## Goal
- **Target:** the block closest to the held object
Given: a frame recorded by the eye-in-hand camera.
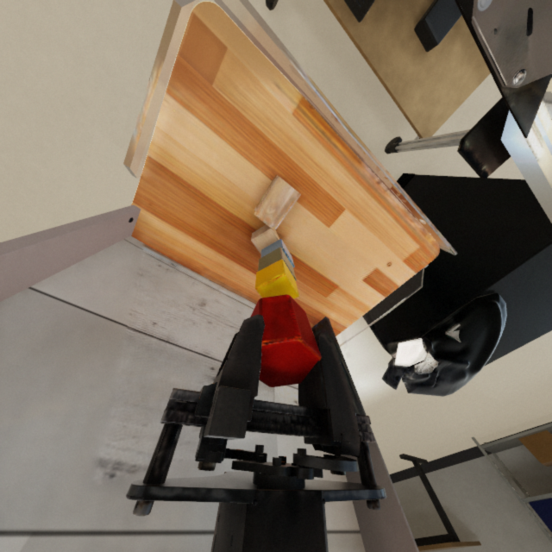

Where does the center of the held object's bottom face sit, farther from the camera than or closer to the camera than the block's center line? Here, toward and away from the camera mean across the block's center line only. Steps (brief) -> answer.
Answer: Leading end at (277, 316), block at (277, 293)
Gap along the axis ≈ 26.2 mm
Pushed straight on, it lands at (275, 295)
Its miss has a component of 1.9 px farther from the camera
Scale that way ≈ 0.92 px/mm
Offset = 1.9 / 0.92 = 2.1 mm
So: Farther
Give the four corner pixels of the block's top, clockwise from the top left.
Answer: (254, 289), (285, 273), (299, 297), (271, 310)
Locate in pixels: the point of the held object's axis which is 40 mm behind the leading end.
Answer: (283, 364)
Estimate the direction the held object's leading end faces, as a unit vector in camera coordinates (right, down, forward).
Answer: [-0.08, -0.46, 0.88]
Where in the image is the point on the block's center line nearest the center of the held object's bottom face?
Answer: (279, 314)
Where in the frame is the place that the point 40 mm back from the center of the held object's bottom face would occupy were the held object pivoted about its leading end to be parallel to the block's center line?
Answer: (281, 367)
